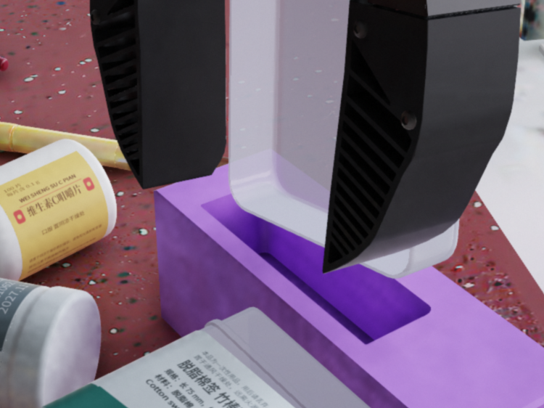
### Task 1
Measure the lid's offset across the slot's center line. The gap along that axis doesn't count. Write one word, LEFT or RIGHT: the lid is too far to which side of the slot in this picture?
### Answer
RIGHT

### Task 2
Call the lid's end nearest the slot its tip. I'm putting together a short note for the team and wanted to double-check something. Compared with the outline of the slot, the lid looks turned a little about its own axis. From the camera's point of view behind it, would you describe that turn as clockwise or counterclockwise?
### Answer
Counterclockwise

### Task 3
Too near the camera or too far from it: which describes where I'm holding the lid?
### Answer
Too near the camera.

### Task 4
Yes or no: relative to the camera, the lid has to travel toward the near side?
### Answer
No

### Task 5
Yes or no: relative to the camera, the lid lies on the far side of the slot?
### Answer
No

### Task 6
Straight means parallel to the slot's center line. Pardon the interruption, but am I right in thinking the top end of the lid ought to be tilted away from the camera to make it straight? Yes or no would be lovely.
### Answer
No

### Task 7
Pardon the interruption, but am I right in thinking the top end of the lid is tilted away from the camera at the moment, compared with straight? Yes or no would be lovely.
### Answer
Yes
